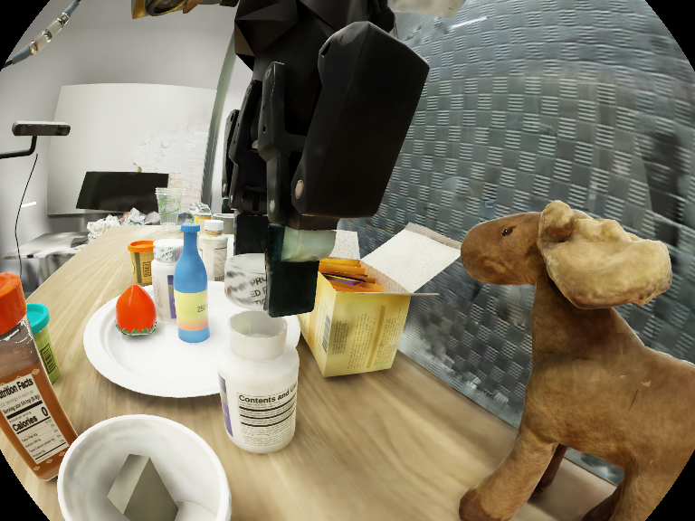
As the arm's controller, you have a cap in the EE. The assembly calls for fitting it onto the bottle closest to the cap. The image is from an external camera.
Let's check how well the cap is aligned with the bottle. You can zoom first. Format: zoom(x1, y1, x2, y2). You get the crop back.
zoom(210, 260, 330, 380)
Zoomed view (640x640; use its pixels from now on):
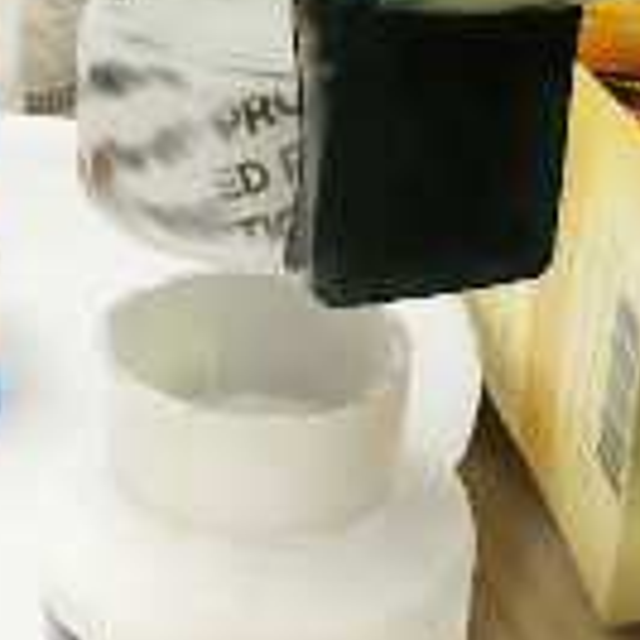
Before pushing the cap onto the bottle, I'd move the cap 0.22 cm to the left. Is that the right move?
Yes. It's already straight, so go ahead.
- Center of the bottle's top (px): (253, 335)
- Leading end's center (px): (280, 192)
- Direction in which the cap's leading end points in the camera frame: [-0.14, 0.97, 0.22]
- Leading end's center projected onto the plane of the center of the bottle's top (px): (276, 333)
